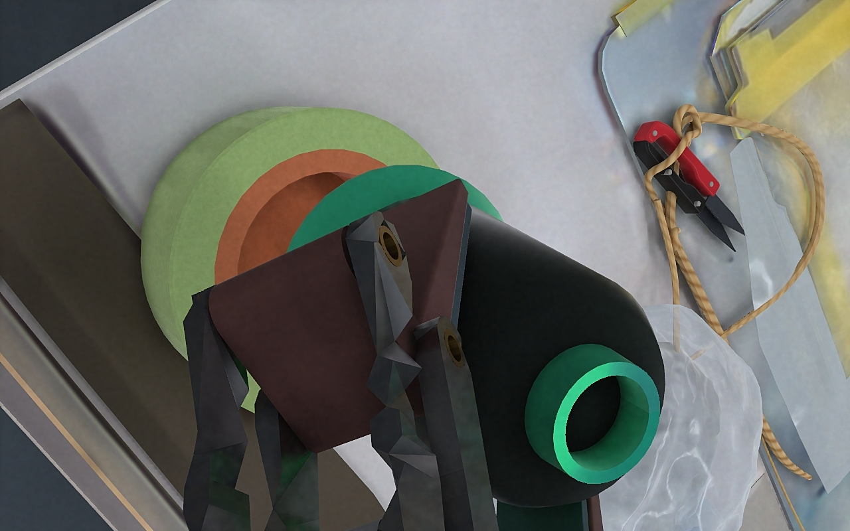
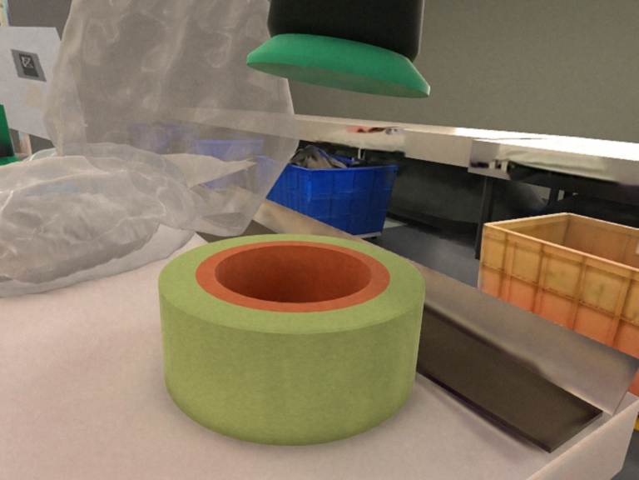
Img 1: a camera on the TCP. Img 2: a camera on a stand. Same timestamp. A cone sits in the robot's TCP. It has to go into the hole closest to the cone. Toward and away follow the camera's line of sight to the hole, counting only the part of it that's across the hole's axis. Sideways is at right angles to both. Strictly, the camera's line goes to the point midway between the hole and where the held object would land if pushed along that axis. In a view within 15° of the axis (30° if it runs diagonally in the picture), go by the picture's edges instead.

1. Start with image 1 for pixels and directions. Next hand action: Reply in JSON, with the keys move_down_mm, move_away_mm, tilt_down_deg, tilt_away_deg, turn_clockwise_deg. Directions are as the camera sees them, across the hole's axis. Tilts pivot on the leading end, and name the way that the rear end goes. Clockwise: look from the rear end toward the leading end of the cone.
{"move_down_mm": 1.6, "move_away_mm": 17.0, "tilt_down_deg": -5, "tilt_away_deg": 6, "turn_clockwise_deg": 0}
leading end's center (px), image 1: [401, 293]
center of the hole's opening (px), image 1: [331, 269]
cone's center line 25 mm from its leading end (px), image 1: [438, 317]
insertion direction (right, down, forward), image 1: [-0.50, -0.17, 0.85]
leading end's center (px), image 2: [337, 81]
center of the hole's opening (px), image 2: [294, 269]
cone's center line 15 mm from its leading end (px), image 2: [344, 39]
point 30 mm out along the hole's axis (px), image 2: [296, 204]
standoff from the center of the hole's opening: 80.0 mm
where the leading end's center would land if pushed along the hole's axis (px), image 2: [327, 277]
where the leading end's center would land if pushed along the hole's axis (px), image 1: [292, 249]
